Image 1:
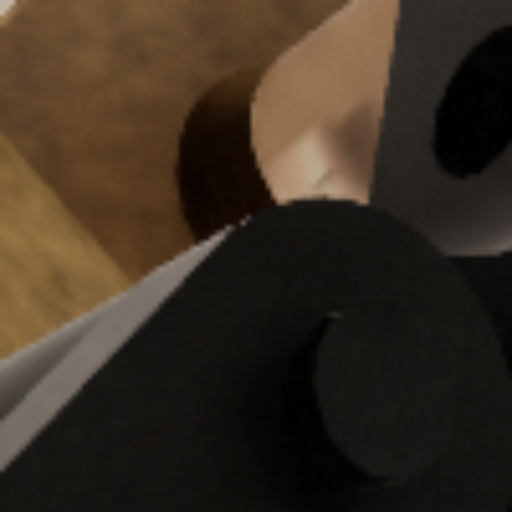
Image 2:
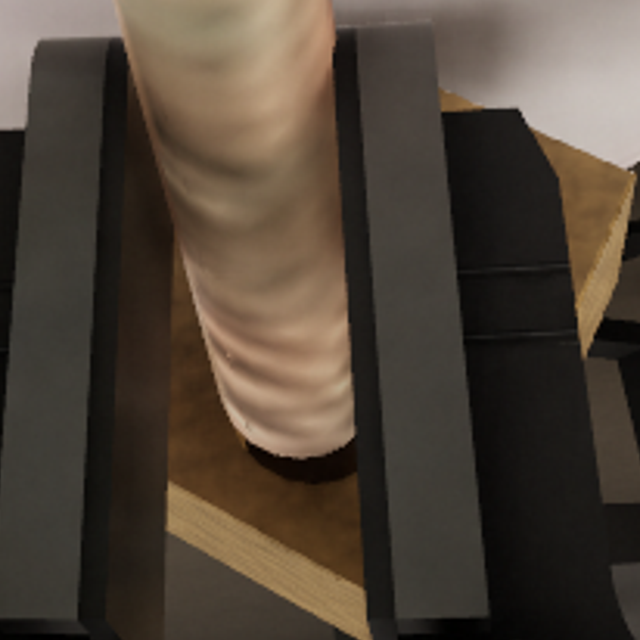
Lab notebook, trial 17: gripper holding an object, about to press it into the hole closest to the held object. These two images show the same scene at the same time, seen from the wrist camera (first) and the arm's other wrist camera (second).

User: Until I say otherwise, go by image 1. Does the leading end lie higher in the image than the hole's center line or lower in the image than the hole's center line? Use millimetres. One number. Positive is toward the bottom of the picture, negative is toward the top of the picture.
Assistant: 0

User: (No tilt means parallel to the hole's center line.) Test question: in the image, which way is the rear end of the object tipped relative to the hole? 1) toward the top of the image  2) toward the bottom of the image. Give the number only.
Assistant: 1

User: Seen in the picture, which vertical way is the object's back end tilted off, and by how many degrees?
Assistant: Up, 7°

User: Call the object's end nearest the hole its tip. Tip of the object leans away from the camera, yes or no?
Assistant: No
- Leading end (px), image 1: [338, 157]
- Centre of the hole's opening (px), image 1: [282, 184]
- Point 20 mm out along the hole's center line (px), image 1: [493, 76]
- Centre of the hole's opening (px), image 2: [312, 393]
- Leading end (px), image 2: [300, 381]
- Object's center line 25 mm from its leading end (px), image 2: [272, 238]
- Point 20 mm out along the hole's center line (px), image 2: [294, 327]
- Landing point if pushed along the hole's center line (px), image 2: [306, 401]
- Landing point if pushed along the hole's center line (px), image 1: [272, 191]

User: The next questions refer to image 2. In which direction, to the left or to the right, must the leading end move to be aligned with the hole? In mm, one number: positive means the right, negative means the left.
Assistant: 1
